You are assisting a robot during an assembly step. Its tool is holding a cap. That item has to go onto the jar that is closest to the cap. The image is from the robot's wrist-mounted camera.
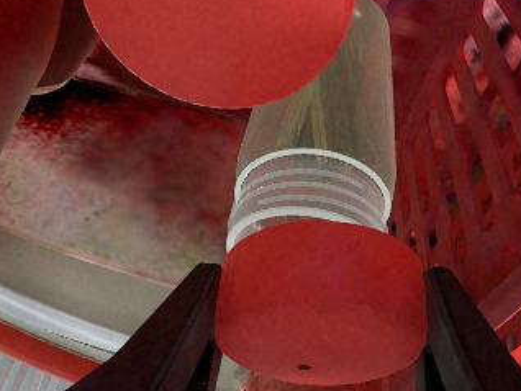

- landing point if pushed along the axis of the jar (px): (324, 266)
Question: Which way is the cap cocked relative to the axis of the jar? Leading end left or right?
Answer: left
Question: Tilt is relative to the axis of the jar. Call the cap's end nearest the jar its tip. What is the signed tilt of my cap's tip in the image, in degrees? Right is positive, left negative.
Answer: -3.3°
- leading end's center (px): (322, 281)
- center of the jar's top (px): (304, 260)
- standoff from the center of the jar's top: 4 mm
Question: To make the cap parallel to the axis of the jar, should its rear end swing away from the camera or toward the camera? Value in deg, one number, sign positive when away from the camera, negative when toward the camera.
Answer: 1.5
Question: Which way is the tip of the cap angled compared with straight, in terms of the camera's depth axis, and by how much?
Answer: Away from the camera, 1.5°
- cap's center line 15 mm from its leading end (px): (319, 344)
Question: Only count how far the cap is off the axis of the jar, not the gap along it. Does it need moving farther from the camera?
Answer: No.
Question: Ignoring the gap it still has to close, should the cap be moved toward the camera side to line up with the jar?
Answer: Yes
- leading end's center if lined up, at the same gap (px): (301, 275)
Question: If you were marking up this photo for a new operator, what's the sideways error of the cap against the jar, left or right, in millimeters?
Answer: Right, 4 mm
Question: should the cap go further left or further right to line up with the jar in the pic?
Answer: further left
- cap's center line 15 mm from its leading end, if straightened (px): (315, 344)
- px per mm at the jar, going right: 4.7
